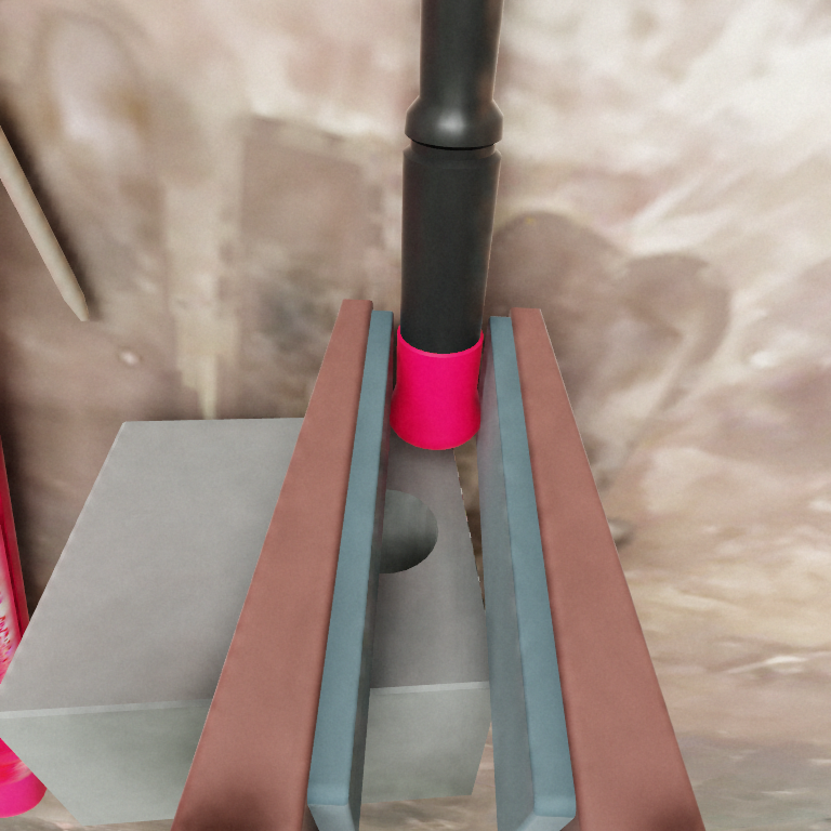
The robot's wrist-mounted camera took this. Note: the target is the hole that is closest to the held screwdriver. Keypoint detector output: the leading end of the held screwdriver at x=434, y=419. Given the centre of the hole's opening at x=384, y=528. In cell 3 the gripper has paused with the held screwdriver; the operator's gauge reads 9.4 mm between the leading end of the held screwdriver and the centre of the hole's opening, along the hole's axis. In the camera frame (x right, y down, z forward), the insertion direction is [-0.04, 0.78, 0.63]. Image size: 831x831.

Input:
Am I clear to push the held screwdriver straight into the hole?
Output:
No. Shift the held screwdriver 6.7 mm left and 14.0 mm towards the camera. Then push it straight in.
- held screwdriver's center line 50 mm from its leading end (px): x=459, y=35
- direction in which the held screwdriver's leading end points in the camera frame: [-0.03, 0.77, 0.64]
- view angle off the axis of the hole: 40 degrees
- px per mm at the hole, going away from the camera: 5.4
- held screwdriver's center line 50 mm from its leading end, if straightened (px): x=464, y=34
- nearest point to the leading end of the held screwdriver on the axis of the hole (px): x=385, y=483
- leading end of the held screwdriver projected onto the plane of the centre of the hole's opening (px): x=431, y=464
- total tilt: 1 degree
